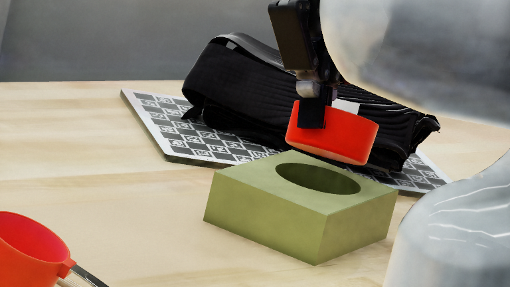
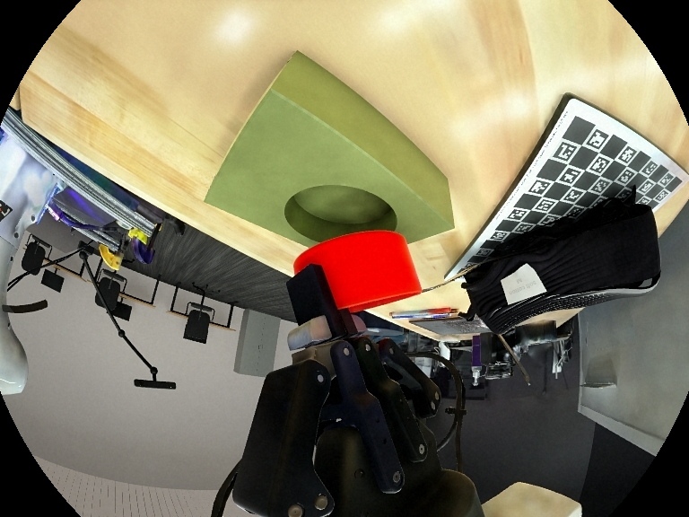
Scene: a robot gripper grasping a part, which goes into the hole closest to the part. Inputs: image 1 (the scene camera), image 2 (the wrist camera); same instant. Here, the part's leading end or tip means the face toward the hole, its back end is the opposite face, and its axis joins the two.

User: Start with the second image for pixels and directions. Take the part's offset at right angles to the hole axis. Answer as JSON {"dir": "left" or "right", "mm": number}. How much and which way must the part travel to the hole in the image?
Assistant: {"dir": "left", "mm": 7.9}
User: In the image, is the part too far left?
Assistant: No
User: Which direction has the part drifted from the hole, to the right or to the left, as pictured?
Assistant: It has drifted to the right.
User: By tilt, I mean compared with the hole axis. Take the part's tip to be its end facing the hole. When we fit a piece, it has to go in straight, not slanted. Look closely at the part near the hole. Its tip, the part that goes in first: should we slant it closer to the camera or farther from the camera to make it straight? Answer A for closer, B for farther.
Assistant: B
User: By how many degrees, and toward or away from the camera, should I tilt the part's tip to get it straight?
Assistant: 8 degrees, away from the camera.
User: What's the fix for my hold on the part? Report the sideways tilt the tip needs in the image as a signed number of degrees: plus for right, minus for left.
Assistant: 19°
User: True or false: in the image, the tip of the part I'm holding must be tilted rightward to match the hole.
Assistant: True
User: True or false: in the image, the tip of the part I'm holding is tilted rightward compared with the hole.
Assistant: False
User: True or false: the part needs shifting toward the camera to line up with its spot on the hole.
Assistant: True
